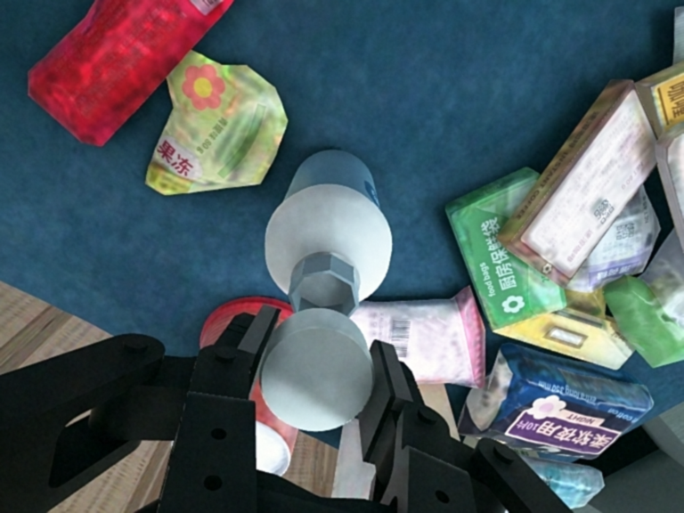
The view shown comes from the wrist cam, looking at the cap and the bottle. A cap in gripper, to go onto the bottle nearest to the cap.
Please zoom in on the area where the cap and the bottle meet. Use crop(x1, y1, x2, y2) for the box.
crop(180, 190, 430, 440)
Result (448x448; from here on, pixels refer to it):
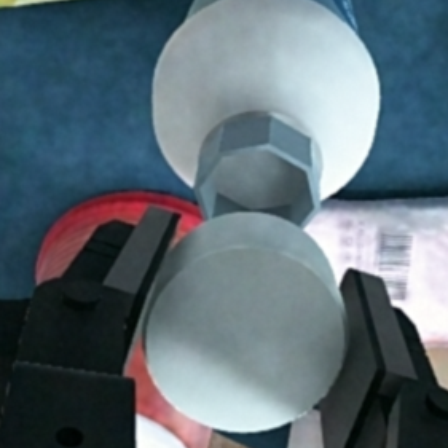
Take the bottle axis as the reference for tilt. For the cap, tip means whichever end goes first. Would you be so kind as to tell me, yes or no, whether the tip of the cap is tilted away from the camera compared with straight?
Yes
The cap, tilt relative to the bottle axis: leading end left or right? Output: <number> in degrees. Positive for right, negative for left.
-2
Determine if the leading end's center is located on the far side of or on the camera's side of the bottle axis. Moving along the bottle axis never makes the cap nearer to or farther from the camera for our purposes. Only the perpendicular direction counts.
far side
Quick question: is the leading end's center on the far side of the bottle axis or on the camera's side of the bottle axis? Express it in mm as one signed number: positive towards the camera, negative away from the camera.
-2.9
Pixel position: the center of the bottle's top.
(257, 198)
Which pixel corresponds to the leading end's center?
(246, 299)
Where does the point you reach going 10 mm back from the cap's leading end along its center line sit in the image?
(246, 323)
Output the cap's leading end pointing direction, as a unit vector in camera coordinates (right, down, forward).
[-0.05, -0.16, 0.98]
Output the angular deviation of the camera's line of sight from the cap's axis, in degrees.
25
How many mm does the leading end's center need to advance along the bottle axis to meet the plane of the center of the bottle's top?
30.2 mm
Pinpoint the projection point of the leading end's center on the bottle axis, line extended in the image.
(249, 288)
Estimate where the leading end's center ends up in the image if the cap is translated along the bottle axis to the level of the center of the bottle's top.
(255, 208)
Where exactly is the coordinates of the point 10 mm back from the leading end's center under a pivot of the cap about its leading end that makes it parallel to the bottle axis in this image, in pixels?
(243, 338)
